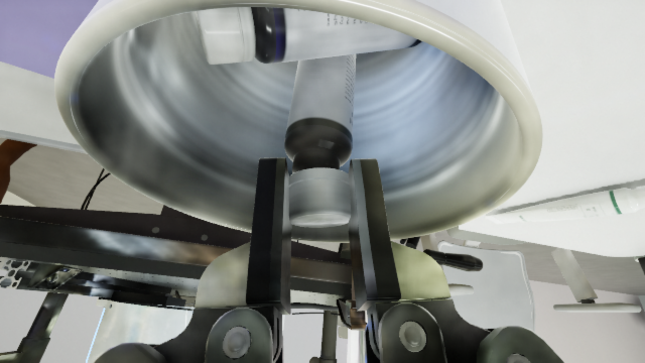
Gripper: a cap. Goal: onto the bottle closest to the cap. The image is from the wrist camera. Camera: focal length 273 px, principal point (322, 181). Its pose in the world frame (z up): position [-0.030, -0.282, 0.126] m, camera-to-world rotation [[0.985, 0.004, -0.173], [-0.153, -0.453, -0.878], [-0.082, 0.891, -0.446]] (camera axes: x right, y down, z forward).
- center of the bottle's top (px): (315, 173)
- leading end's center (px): (319, 180)
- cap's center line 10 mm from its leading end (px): (320, 210)
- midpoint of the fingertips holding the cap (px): (319, 177)
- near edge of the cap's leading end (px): (321, 167)
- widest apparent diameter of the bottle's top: 47 px
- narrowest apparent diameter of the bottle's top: 22 px
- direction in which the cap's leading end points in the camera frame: [-0.03, -0.93, 0.36]
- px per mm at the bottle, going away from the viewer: 1.4
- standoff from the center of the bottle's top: 3.5 mm
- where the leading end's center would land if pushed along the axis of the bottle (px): (320, 171)
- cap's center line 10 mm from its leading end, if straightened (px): (316, 209)
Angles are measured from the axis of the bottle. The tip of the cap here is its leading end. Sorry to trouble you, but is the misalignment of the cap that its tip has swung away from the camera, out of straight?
No
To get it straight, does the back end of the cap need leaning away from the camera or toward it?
Toward the camera
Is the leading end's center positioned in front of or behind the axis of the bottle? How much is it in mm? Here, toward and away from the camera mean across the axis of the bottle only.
1.9 mm in front
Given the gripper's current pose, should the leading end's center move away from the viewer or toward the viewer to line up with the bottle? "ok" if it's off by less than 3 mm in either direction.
ok
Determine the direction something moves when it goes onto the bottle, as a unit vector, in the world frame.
[0.00, 0.00, -1.00]
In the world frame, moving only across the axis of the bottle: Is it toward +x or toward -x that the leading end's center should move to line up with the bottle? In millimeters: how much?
2.0 mm -x
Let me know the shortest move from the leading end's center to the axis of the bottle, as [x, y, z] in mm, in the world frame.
[-2.0, -1.5, 0.0]
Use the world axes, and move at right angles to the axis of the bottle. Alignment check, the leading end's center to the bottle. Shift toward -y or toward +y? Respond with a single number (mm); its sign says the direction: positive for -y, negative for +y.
1.5
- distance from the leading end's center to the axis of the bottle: 2.5 mm
